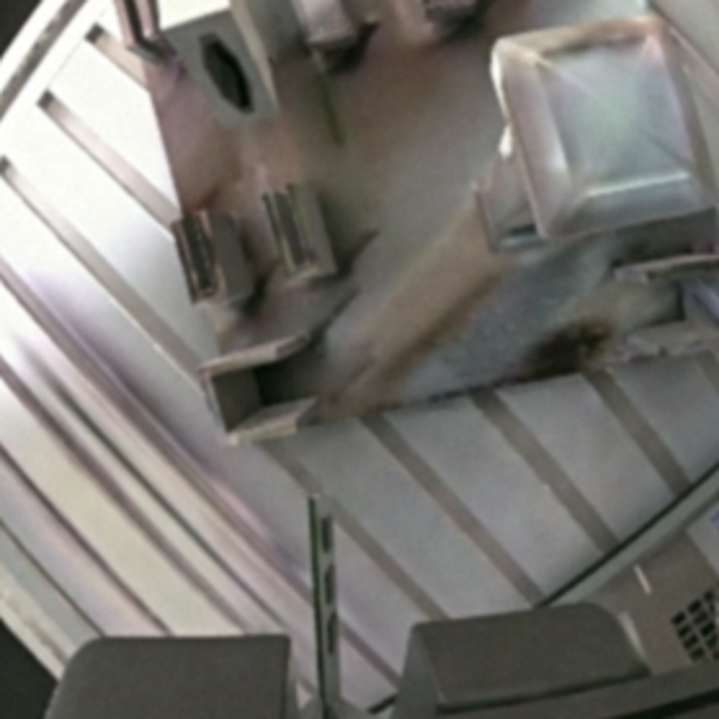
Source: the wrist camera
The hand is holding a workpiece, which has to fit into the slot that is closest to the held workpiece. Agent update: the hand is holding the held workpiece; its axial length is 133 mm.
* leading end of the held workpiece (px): (320, 493)
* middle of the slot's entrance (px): (228, 77)
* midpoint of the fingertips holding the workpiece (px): (323, 707)
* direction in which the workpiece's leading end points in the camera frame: [-0.06, -1.00, 0.05]
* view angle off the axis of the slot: 50°
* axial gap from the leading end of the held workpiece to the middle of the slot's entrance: 131.0 mm
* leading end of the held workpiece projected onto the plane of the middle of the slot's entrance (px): (250, 88)
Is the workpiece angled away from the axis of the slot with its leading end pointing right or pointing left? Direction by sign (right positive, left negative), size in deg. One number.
6
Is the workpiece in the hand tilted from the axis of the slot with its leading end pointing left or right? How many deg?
6° right
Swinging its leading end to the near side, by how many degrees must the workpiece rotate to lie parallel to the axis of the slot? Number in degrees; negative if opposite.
-3
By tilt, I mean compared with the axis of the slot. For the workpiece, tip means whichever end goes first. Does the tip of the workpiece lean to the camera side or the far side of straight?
It leans to the camera side, by 3°.
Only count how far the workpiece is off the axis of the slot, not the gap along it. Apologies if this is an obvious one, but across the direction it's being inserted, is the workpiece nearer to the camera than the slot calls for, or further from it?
further
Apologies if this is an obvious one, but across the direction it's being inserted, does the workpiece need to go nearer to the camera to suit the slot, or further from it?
nearer
